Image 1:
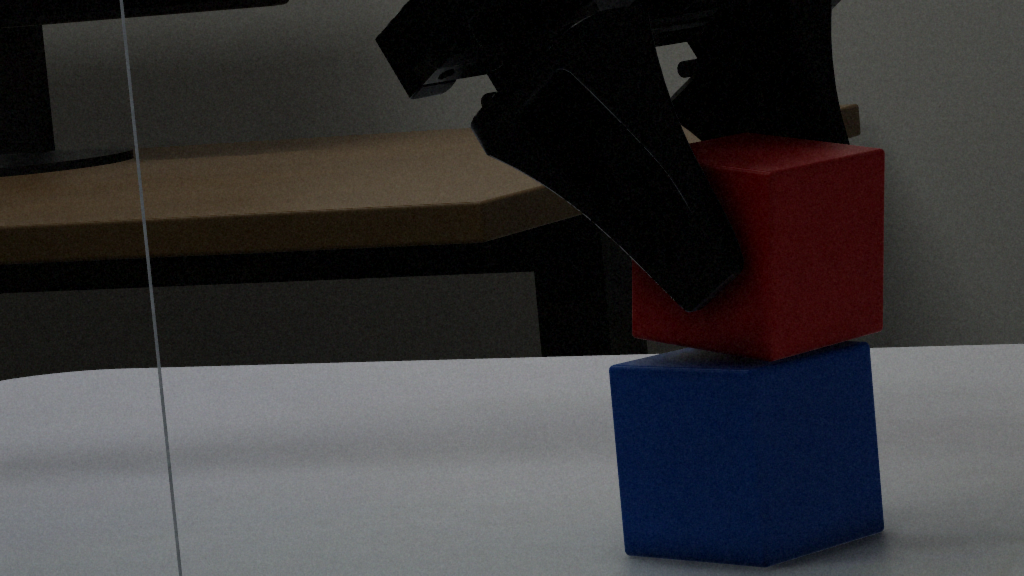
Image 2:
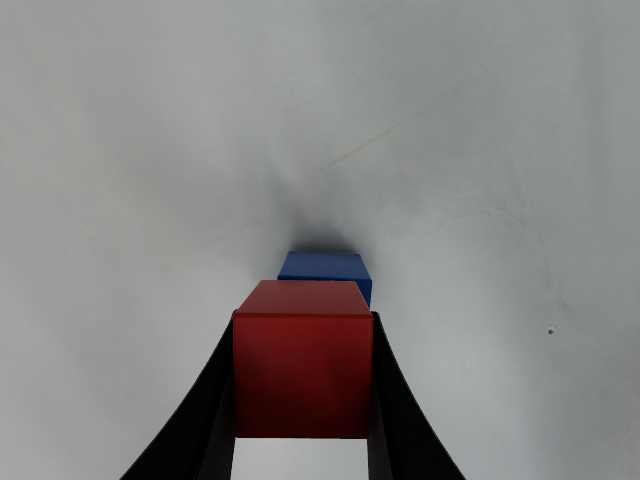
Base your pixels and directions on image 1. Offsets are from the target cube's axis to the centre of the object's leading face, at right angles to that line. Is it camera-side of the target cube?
No.
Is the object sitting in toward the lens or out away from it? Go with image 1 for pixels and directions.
out
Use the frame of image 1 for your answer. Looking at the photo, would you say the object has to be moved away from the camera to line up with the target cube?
No
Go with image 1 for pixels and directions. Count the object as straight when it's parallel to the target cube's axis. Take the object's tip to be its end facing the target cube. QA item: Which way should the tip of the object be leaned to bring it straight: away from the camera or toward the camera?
The tip should be leaned 5° toward the camera.
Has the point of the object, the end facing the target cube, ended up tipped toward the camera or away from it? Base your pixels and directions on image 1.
Away from it
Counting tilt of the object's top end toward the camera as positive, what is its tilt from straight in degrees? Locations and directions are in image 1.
5°
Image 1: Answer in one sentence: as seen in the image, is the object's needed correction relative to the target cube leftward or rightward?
Its needed correction is leftward.
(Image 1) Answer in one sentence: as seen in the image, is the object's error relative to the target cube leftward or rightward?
Its error is rightward.
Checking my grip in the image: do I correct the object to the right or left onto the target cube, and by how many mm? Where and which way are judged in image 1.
Left, 5 mm
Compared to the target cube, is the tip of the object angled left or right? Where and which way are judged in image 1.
Left.
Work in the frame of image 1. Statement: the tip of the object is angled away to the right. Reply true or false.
false
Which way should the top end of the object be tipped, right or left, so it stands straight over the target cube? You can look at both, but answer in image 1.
It should be tipped left.
